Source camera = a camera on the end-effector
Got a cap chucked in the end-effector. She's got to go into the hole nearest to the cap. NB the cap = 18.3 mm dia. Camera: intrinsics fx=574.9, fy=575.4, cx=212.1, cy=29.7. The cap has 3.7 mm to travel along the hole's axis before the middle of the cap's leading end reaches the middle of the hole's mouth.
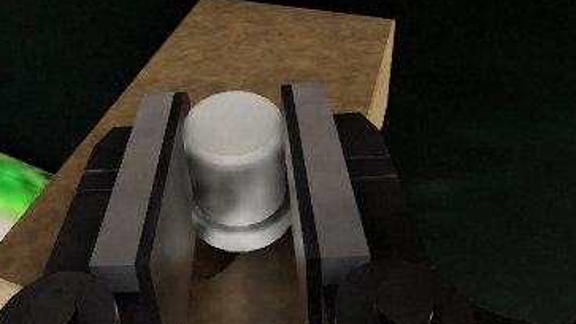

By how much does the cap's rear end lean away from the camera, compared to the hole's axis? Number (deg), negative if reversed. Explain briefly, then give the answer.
Leading end at (240, 204)
10 mm back along its center line: (236, 163)
If it were straight, that would be at (237, 160)
The difference has a component of 2.7 px nearer to the camera
At about 4.61 px/mm, that's 2.7 / 4.61 = 0.6 mm
Its rear end leans asin(0.6 / 10) = 3° that way, so its leading end points further from the camera
Answer: -3
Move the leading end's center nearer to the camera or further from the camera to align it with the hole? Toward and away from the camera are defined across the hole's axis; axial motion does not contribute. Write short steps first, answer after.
Leading end at (240, 204), hole at (186, 230)
Gap along the axis ≈ 3.7 mm
Pushed straight in, it lands at (241, 218)
Its miss has a component of 4.6 px further from the camera
Scale that way ≈ 4.8 px/mm
Offset = 4.6 / 4.8 = 1.0 mm
Answer: Nearer
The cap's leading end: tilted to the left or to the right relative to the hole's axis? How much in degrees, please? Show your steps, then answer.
Leading end at (240, 204)
10 mm back along its center line: (236, 163)
If it were straight, that would be at (237, 160)
The difference has a component of 0.8 px to the left
At about 6.33 px/mm, that's 0.8 / 6.33 = 0.1 mm
Its rear end leans asin(0.1 / 10) = 1° that way, so its leading end points to the right
Answer: 1° right
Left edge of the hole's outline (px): (127, 238)
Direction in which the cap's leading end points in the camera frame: [0.09, 0.81, 0.58]
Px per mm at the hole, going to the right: 5.9
